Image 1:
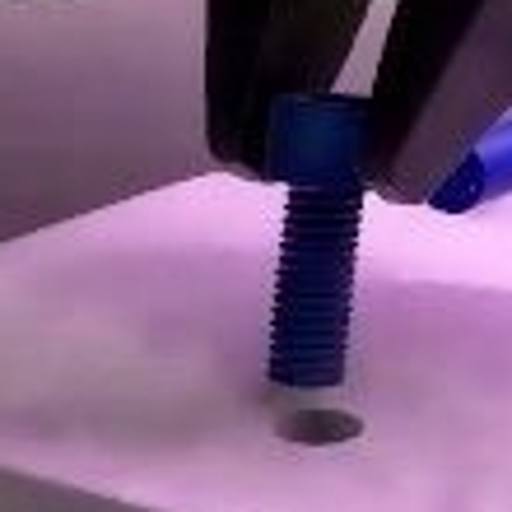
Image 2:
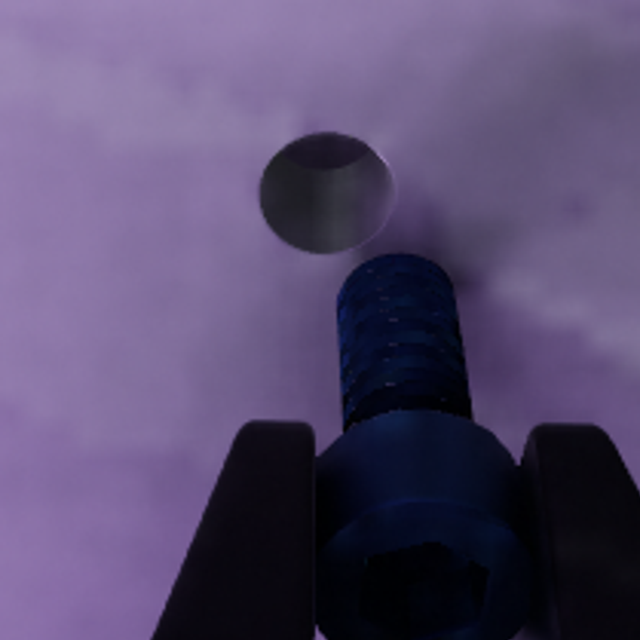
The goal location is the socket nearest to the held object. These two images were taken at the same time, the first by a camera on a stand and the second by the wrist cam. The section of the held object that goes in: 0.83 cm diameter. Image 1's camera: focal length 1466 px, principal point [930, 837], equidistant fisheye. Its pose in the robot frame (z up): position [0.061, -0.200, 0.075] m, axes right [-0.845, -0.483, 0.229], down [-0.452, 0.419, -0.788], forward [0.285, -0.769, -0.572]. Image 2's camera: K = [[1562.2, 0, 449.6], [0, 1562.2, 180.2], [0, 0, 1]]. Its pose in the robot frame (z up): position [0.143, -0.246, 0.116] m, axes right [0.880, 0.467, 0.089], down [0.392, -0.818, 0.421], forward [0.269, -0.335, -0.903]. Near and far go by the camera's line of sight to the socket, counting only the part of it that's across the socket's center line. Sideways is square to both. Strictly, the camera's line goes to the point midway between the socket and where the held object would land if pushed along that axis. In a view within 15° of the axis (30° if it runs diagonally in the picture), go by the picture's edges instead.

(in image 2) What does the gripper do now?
Swing the held object's rear end 4° closer to the camera, pivoting on its leading end. Move the held object 4.1 mm left and 7.6 mm closer to the camera. Then guide it straight in.
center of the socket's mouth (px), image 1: [316, 425]
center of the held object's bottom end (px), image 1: [306, 378]
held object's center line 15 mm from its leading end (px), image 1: [321, 233]
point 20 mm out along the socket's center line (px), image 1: [329, 224]
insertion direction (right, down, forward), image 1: [-0.23, 0.79, 0.57]
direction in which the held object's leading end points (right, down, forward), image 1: [-0.24, 0.83, 0.51]
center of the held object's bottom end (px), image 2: [395, 298]
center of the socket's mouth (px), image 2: [327, 195]
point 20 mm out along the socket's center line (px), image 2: [333, 347]
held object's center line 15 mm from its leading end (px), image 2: [406, 434]
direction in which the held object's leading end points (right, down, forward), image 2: [-0.08, -0.49, 0.87]
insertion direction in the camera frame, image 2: [-0.09, -0.42, 0.90]
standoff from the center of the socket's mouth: 1.6 mm
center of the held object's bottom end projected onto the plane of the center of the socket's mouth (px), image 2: [394, 287]
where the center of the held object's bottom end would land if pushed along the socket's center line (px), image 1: [305, 393]
